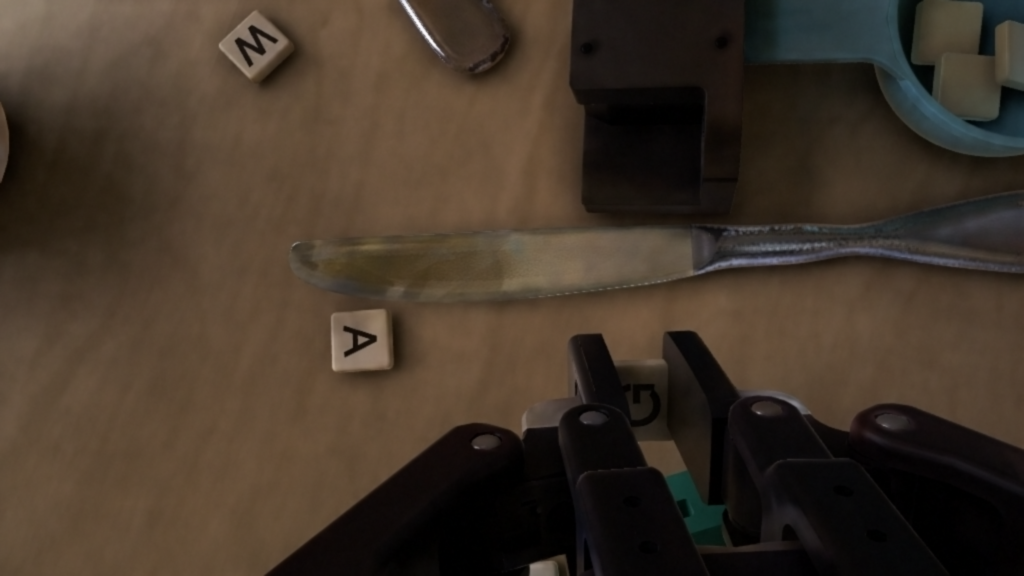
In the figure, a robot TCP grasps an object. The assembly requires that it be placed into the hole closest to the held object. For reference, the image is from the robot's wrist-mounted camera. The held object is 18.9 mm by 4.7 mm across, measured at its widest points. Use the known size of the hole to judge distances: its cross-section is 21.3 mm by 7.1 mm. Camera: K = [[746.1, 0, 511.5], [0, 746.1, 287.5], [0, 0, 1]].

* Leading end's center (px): (635, 439)
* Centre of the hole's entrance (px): (649, 518)
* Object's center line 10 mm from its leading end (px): (634, 398)
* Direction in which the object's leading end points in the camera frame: [0.06, 0.97, 0.24]
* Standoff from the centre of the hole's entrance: 22.3 mm
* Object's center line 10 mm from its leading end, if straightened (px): (624, 401)
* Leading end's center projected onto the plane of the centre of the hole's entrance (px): (657, 517)
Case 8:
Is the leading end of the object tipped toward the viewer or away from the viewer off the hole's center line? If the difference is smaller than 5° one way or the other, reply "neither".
neither
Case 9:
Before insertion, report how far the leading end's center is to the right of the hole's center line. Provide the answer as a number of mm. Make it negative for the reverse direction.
2.0
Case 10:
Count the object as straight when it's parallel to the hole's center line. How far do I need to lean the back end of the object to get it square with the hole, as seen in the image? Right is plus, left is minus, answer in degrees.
-13°
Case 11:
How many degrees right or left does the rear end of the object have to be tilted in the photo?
13° left.
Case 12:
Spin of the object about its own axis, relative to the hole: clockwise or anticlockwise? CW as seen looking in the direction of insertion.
Clockwise
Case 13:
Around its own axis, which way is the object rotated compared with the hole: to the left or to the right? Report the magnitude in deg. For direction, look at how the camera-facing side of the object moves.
Left, 8°
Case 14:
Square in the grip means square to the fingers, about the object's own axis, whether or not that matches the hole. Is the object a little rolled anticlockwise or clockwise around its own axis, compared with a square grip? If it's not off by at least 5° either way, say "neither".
Clockwise
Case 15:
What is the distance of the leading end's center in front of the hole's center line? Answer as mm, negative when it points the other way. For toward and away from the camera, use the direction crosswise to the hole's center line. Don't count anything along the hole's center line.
0.4
